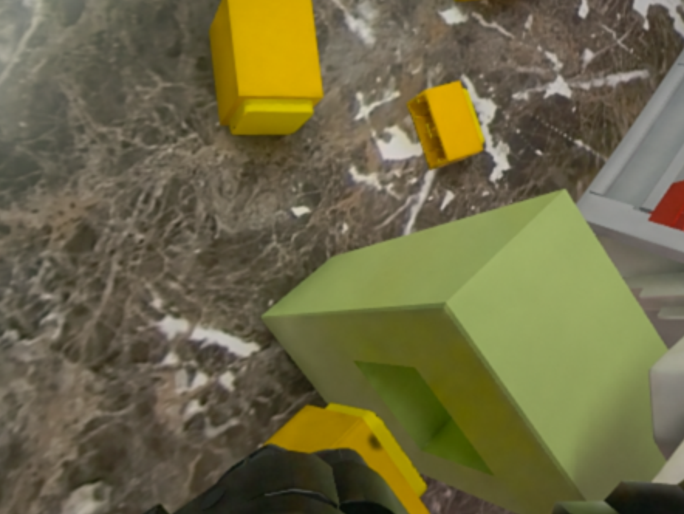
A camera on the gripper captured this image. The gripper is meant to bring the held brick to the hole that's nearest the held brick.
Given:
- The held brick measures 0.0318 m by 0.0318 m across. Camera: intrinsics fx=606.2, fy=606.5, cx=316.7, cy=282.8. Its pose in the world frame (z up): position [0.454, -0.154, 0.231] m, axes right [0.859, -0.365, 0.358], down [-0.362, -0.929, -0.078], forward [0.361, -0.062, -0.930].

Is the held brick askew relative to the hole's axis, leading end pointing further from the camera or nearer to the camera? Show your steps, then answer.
If it were straight, the held brick would be seen about 77° from end-on
It's seen about 72° from end-on
Its back end leans 77 - 72 = 5° nearer to the camera, so its leading end points further from the camera
Answer: Further
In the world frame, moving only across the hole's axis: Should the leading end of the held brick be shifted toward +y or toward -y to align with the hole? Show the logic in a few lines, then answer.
Move to the right ≈ 2.3 mm, along [0.26, -0.87, 0.43]
Move further from the camera ≈ 1.3 mm, along [0.12, -0.41, -0.90]
y: 2.3 × -0.87 + 1.3 × -0.41 = -2.5 mm
Answer: -y
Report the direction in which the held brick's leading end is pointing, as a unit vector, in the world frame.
[0.96, 0.25, -0.07]
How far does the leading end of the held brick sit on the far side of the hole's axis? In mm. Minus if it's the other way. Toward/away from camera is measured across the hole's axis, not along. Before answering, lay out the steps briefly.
Leading end at [376, 443], hole at [418, 413]
Gap along the axis ≈ 14.8 mm
Pushed straight in, it lands at [413, 406]
Its miss has a component of 1.4 px nearer to the camera
Scale that way ≈ 1.1 px/mm
Offset = 1.4 / 1.1 = 1.3 mm
Answer: -1.3
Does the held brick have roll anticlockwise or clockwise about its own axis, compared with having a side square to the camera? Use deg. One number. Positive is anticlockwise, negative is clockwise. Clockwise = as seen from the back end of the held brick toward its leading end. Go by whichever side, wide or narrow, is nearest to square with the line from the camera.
-28
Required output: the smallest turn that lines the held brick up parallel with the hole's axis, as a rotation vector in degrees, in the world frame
[1, -4, 2]
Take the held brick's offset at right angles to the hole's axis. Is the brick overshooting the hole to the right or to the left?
left
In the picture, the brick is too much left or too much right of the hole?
Too much left
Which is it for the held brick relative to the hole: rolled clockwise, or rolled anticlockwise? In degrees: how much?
Clockwise, 2°
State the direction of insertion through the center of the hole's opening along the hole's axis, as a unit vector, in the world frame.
[0.96, 0.28, 0.00]
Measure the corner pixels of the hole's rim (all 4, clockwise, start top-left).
[352, 360], [414, 367], [495, 476], [420, 450]
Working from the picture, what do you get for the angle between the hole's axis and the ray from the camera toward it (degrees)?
72°
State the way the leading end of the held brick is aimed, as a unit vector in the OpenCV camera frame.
[0.71, -0.58, 0.40]
